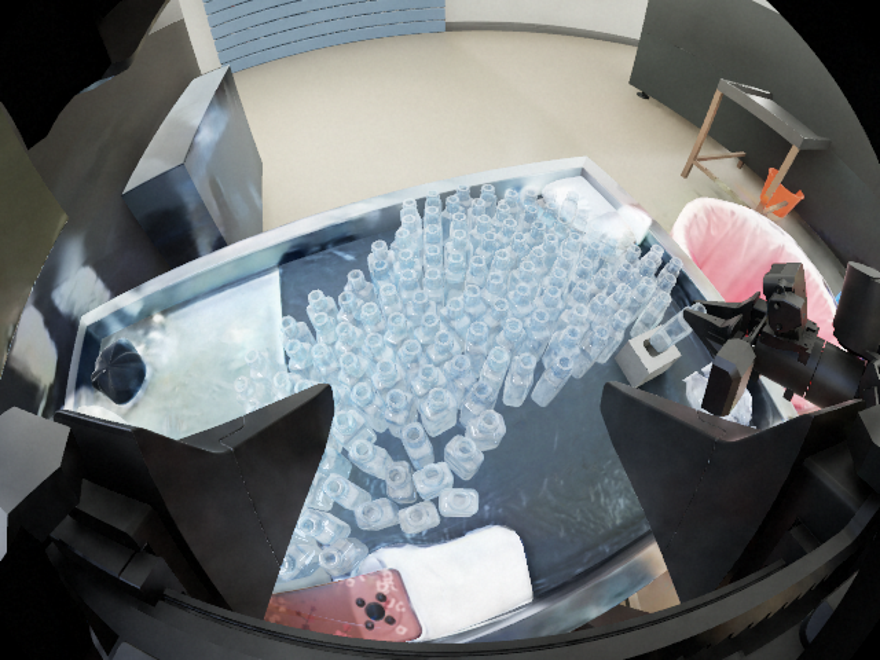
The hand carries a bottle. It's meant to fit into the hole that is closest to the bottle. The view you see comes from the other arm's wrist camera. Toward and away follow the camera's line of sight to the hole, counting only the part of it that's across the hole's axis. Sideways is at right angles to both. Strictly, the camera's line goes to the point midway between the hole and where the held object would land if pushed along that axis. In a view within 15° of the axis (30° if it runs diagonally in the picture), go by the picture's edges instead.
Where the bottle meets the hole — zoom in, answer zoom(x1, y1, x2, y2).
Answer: zoom(580, 270, 720, 410)
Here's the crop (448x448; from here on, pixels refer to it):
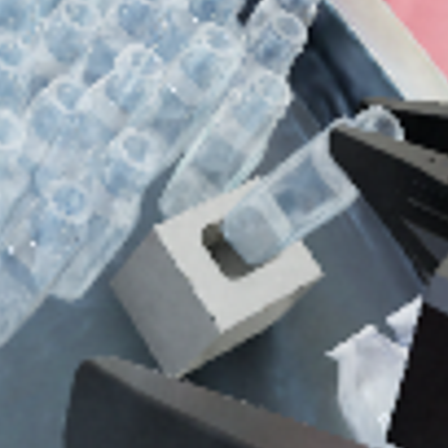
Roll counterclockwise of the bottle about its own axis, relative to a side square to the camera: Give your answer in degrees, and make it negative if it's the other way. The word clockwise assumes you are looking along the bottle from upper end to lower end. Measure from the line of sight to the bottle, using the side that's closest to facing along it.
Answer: 9
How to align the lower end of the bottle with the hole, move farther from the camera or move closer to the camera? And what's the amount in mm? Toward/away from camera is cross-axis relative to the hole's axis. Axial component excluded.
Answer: Can't tell exactly from this view: probably between 11.0 mm closer and 0.0 mm. A closer look or another angle would help.
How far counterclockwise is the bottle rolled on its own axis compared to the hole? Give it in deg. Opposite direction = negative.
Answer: 15
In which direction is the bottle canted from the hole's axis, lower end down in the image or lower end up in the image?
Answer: Up
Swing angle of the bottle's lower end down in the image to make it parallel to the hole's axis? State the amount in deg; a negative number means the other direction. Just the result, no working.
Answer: 9
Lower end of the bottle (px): [254, 226]
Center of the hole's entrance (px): [242, 242]
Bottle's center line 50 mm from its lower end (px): [332, 170]
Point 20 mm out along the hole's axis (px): [266, 215]
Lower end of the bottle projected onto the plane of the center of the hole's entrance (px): [248, 232]
